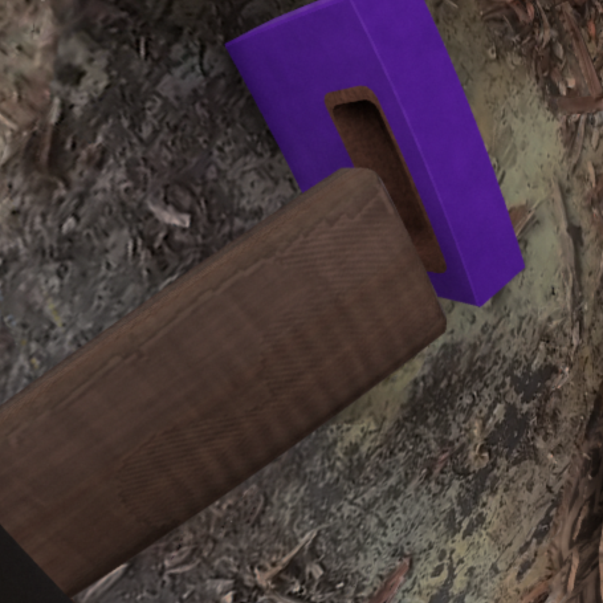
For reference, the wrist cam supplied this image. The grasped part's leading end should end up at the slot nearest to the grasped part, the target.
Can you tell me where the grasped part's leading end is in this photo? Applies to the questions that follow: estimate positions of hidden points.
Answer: [401, 246]
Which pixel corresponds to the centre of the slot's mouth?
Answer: [386, 183]
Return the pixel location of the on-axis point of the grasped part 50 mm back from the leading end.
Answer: [241, 360]
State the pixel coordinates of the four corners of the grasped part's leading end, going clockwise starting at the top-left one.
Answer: [345, 164], [379, 166], [453, 329], [418, 314]
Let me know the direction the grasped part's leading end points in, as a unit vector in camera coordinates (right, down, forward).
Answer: [0.82, -0.58, 0.02]
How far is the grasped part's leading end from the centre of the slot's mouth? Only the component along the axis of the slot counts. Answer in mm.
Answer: 20 mm
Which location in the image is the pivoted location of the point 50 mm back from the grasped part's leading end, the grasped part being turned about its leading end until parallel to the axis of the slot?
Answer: [248, 362]
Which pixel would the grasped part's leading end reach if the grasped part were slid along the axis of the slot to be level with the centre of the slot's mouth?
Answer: [451, 208]
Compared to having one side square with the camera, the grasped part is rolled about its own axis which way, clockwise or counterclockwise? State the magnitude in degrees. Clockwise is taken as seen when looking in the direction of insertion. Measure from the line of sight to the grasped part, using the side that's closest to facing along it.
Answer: Clockwise, 24.4°
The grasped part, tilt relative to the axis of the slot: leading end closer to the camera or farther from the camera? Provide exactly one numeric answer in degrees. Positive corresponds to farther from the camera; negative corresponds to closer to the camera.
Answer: -7.4
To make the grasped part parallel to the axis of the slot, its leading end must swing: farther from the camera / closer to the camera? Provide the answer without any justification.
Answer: Farther
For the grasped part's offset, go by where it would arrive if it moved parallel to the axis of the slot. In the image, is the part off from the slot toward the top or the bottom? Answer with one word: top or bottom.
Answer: bottom
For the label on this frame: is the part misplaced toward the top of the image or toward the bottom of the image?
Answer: Bottom
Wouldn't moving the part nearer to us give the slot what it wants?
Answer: No
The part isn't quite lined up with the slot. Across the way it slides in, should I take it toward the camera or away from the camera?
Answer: away
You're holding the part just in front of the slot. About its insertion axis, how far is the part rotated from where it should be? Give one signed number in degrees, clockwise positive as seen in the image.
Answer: -2.1°
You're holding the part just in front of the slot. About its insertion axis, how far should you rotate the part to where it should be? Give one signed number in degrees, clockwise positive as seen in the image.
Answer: +2.1°
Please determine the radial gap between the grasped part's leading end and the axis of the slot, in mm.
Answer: 24 mm
